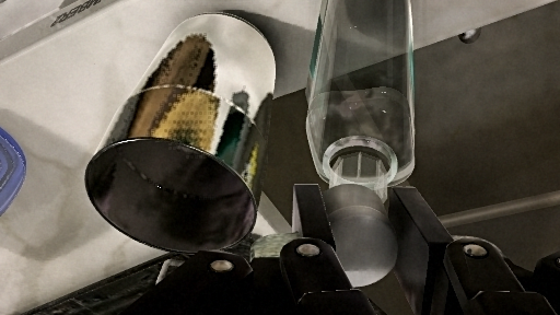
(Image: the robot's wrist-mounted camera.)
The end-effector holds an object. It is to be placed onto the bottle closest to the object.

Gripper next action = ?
Swing the object's tail end 11.6 deg to the left and 20.0 deg further from the camera, pivoting on its leading end. Shift the object 2.8 mm to the right and 1.7 mm further from the camera. Then slide it straight on.
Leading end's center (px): (346,217)
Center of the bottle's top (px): (357,196)
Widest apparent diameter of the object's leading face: 78 px
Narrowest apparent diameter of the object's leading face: 66 px
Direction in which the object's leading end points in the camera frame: [-0.06, -0.43, 0.90]
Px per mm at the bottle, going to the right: 3.2
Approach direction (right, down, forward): [0.14, -0.71, 0.69]
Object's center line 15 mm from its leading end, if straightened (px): (343,258)
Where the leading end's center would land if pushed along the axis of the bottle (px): (348,192)
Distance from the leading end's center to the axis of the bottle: 3.3 mm
